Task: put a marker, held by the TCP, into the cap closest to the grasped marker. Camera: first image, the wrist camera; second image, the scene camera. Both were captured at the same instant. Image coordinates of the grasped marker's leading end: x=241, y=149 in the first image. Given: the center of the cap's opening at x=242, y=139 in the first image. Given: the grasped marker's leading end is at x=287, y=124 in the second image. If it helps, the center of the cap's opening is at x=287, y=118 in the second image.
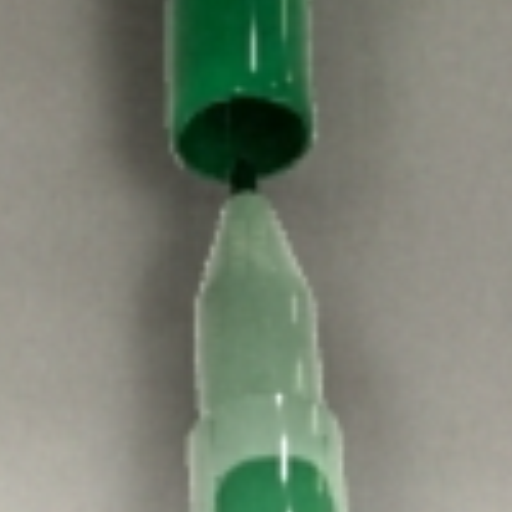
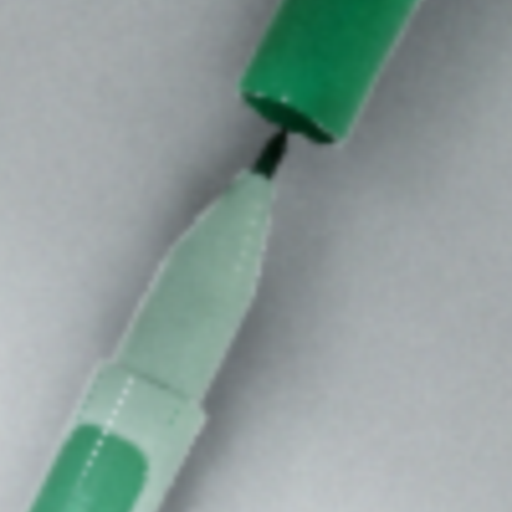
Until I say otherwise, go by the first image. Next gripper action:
Tilt the marker's tail end 3 degrees farther from the camera, pivoting on its leading end. Then push it straight in.
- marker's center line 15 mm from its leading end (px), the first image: x=254, y=319
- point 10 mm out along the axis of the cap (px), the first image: x=248, y=256
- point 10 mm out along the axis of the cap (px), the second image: x=232, y=226
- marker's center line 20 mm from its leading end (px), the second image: x=179, y=336
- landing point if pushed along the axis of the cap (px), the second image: x=288, y=121
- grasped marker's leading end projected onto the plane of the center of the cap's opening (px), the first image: x=241, y=146
